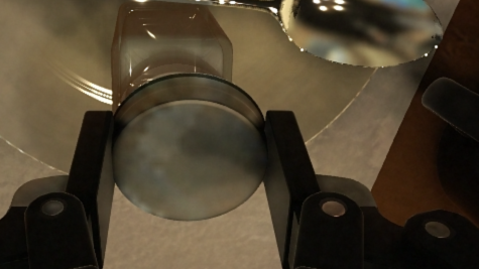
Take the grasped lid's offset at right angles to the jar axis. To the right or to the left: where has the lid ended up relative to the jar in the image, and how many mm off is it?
To the right, 2 mm
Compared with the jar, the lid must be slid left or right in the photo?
Left
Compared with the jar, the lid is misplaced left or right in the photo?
Right
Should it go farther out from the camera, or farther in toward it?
Farther out from the camera, 2 mm.
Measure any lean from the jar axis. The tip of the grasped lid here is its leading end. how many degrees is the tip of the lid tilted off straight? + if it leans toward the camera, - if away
+15.0°
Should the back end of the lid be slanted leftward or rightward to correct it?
It should be slanted rightward.
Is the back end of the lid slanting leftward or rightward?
It slants leftward.
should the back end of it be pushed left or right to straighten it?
right
